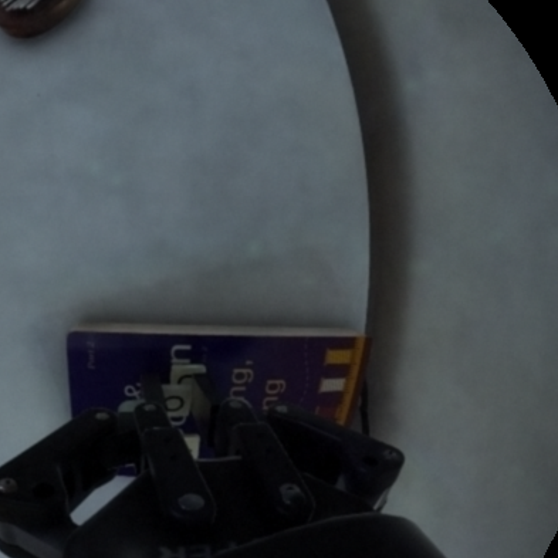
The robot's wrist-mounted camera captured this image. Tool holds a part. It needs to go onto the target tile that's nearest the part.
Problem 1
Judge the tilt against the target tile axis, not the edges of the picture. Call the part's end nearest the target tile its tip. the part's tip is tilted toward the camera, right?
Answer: yes
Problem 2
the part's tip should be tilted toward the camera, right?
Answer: no
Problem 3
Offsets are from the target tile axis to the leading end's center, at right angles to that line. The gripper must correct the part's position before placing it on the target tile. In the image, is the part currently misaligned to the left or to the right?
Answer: To the left
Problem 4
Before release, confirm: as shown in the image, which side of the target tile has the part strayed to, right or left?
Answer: Left
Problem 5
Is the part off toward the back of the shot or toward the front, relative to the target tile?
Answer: Toward the back
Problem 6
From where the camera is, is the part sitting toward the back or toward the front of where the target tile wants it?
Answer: back
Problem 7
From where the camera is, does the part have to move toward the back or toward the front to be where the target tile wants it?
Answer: front
